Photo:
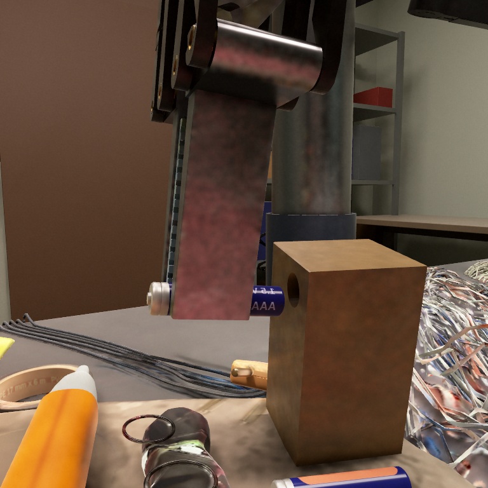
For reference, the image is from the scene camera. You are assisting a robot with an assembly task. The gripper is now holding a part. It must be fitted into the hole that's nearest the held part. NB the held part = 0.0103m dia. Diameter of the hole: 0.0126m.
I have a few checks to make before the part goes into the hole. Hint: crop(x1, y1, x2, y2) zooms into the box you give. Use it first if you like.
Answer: crop(240, 240, 340, 340)
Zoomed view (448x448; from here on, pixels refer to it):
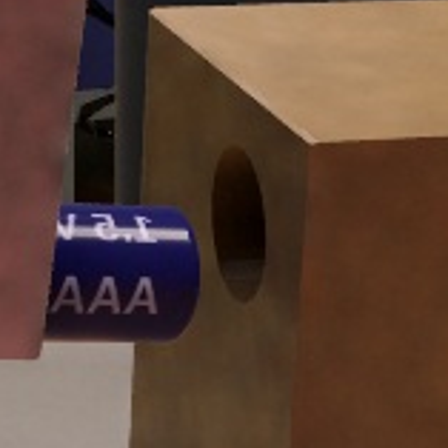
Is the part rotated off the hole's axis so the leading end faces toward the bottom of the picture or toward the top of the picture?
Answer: down
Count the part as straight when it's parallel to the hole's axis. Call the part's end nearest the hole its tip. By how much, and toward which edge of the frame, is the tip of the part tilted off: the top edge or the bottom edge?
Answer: 5° toward the bottom edge
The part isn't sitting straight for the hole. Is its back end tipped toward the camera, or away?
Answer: Toward
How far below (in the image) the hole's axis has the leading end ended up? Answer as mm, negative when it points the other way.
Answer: 3.6
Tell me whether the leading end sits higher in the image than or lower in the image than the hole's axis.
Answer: lower
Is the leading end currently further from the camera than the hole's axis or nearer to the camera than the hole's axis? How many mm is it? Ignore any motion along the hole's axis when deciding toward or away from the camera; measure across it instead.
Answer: nearer, 4.4 mm
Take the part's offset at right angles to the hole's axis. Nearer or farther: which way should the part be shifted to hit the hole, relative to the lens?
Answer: Farther
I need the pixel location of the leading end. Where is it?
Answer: (175,274)
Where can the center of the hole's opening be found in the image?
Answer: (237,224)
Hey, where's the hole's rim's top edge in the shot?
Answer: (231,144)
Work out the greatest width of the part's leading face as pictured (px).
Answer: 136 px
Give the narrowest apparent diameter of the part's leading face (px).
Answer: 56 px
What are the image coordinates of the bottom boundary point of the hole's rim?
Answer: (243,303)
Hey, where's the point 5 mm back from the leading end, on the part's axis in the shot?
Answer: (114,273)
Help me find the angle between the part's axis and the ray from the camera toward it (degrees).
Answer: 66°
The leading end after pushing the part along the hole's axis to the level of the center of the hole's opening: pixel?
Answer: (260,269)
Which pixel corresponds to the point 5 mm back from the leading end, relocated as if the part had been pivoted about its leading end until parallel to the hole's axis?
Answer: (112,278)
